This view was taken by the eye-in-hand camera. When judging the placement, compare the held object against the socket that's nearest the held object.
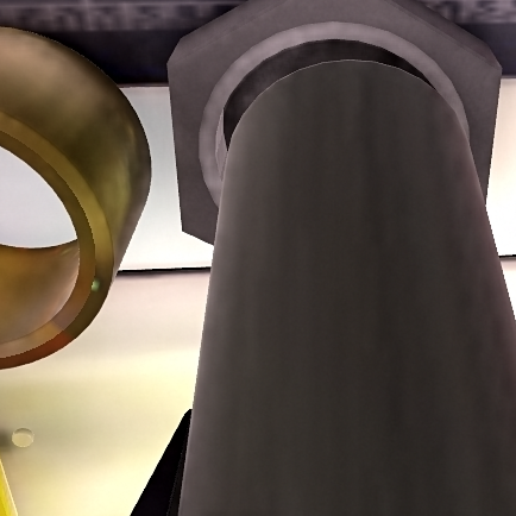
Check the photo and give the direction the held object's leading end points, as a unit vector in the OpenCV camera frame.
[-0.06, -0.53, 0.85]

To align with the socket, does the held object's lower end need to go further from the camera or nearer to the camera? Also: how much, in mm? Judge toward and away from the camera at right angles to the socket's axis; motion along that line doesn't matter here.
0.7 mm nearer

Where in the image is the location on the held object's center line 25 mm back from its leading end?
(353, 225)

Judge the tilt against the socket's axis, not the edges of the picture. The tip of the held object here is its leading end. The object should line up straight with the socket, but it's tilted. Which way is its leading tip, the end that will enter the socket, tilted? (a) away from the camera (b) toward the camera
b

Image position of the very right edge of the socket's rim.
(453, 148)

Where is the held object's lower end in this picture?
(349, 168)

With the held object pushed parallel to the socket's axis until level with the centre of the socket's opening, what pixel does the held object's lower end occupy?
(348, 156)

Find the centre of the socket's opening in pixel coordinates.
(335, 154)

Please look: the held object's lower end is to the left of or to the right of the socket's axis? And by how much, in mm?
3.4 mm right

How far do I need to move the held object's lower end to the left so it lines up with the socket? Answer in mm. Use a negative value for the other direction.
3.4
